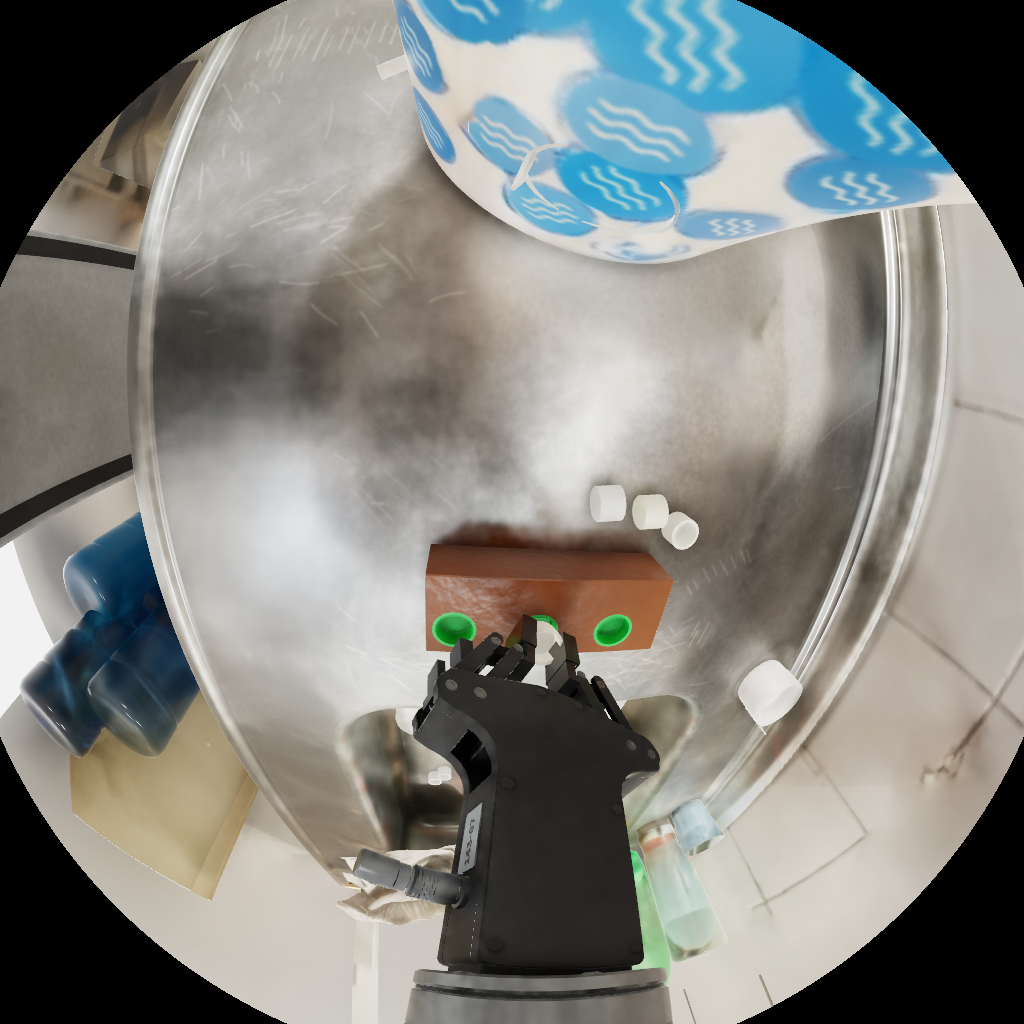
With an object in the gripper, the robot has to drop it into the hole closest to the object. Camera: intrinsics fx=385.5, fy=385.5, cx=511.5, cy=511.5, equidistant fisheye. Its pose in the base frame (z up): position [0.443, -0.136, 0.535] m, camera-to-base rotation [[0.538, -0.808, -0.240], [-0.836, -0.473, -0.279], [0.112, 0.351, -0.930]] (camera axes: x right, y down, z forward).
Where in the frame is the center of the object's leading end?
[538, 638]
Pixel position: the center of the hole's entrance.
[537, 632]
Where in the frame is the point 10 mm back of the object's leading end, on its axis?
[542, 644]
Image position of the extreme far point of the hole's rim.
[540, 645]
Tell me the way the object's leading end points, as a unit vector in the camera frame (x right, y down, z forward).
[-0.12, 0.03, 0.99]
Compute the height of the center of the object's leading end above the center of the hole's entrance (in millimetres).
8.8 mm
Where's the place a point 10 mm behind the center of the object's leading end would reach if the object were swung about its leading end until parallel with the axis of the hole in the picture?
[541, 651]
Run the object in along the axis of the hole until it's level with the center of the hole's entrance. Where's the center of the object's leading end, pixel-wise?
[535, 627]
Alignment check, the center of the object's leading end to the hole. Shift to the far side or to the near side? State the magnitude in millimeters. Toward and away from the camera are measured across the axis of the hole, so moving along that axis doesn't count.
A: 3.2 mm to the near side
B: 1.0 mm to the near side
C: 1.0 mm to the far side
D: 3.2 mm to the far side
D
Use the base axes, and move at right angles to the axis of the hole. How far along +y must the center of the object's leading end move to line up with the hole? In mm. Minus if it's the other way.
-2.6
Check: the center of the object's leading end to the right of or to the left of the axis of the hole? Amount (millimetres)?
left, 0.3 mm
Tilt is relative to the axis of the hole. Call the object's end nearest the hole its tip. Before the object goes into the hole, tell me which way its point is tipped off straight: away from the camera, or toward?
Away
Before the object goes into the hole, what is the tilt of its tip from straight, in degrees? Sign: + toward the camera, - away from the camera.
-21.3°
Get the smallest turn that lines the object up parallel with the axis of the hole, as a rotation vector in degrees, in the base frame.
[11, -19, 0]
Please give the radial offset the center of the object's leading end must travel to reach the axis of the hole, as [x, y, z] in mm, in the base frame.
[-2.0, -2.6, 0.0]
